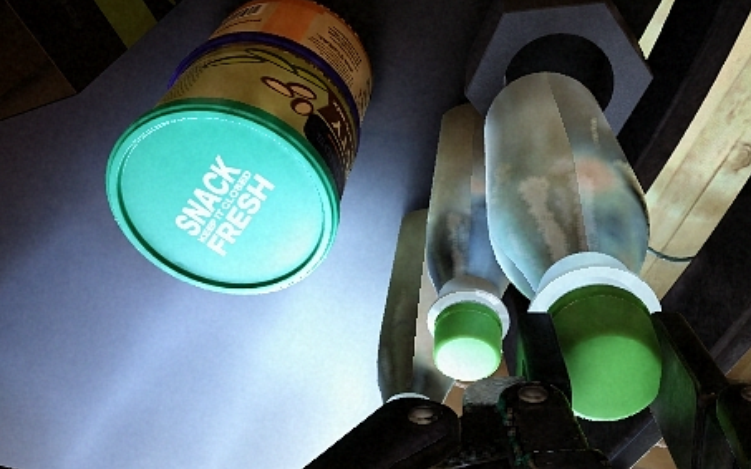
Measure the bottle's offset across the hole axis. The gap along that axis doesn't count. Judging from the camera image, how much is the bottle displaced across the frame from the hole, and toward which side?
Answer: 9.2 mm toward the left

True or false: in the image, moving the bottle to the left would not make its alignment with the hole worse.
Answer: False

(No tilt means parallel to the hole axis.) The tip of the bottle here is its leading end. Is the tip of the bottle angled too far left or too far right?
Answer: Too far left

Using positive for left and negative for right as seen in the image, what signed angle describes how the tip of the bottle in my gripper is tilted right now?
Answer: 2.6°

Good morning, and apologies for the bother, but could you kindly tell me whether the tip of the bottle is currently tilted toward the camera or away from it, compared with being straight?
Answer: Away

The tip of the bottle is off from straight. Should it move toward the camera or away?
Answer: toward
